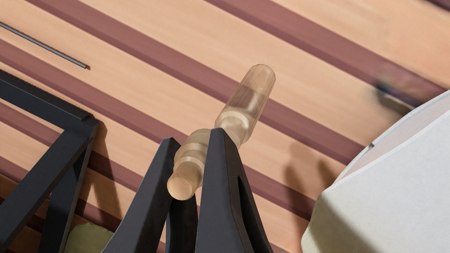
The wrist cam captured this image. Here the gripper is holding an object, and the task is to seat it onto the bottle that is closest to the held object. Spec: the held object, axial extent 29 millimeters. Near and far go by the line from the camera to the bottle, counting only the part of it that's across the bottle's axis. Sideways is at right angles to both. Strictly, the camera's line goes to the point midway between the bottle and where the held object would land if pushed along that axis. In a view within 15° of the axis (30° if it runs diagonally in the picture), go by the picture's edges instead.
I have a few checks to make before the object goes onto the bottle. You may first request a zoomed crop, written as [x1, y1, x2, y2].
[150, 100, 300, 250]
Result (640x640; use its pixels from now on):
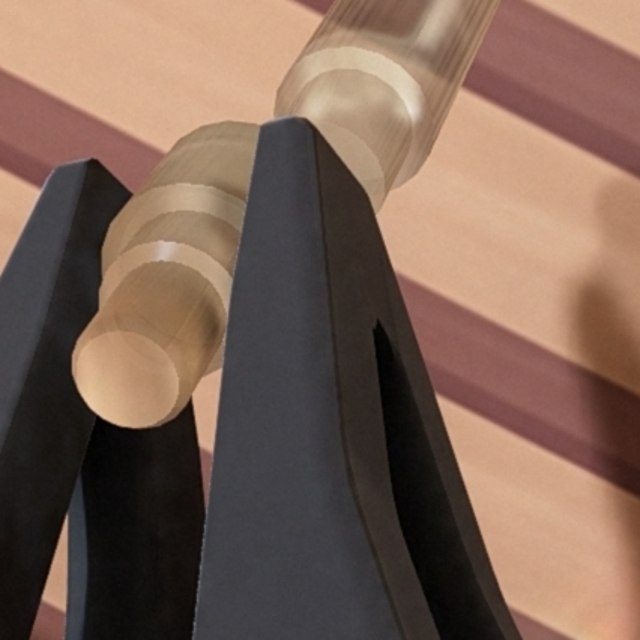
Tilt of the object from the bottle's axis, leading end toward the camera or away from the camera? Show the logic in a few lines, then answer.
If it were straight, the object would be seen about 33° from end-on
It's seen about 27° from end-on
Its back end leans 33 - 27 = 6° toward the camera, so its leading end points away from the camera
Answer: Away
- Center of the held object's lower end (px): x=240, y=205
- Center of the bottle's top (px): x=320, y=180
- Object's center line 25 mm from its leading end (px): x=145, y=351
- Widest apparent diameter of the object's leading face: 181 px
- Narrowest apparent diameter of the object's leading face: 161 px
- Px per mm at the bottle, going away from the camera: 10.8
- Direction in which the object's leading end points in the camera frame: [0.21, -0.33, 0.92]
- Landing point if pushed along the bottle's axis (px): x=264, y=168
